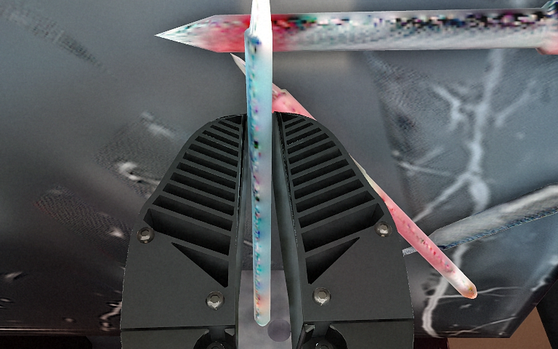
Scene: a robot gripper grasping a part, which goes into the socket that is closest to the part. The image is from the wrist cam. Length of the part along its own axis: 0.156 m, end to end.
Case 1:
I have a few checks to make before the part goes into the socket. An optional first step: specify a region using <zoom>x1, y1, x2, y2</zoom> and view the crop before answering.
<zoom>230, 249, 330, 349</zoom>
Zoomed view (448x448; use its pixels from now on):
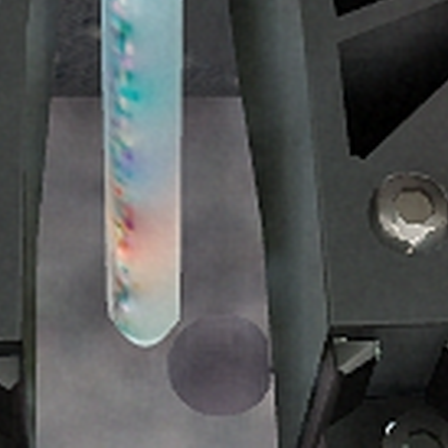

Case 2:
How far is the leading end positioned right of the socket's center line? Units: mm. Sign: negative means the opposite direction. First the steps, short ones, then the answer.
Leading end at [145, 327], socket at [221, 364]
Gap along the axis ≈ 9.8 mm
Pushed straight in, it lands at [151, 368]
Its miss has a component of 70.0 px left
Scale that way ≈ 9.87 px/mm
Offset = 70.0 / 9.87 = 7.1 mm
So: -7.1

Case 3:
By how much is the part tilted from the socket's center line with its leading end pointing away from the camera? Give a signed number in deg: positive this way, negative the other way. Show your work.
If it were straight, the part would be seen about 25° from end-on
It's seen about 29° from end-on
Its tail end leans 29 - 25 = 4° away from the camera, so its leading end points towards the camera
So: -4

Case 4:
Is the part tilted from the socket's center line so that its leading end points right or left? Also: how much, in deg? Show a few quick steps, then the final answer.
Leading end at [145, 327]
50 mm back along its center line: [143, 20]
If it were straight, that would be at [105, 58]
The difference has a component of 41.5 px right
At about 12.38 px/mm, that's 41.5 / 12.38 = 3.4 mm
Its tail end leans asin(3.4 / 50) = 4° that way, so its leading end points left
So: 4 deg left
